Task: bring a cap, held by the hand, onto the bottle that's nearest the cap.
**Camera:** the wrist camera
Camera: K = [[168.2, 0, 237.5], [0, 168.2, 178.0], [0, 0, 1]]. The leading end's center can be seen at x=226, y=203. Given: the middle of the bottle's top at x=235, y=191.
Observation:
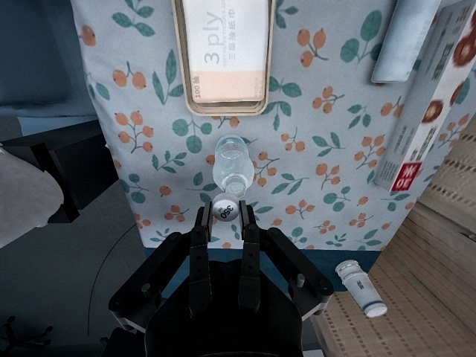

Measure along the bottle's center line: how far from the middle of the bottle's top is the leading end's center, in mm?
7.5 mm

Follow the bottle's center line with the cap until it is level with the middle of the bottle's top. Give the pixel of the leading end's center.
x=226, y=199

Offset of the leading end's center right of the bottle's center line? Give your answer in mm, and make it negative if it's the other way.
-11.7

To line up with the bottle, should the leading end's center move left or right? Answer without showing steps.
Right

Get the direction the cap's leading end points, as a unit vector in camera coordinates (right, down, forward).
[-0.01, -0.46, 0.89]

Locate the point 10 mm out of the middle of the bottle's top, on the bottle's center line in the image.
x=236, y=195

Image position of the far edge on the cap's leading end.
x=226, y=213

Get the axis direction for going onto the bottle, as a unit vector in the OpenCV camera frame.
[-0.07, -0.46, 0.88]

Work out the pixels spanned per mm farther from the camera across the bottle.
0.7

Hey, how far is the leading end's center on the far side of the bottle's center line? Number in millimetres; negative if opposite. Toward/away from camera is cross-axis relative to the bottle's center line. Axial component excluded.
11.2

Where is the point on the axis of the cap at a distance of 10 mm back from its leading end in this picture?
x=225, y=209
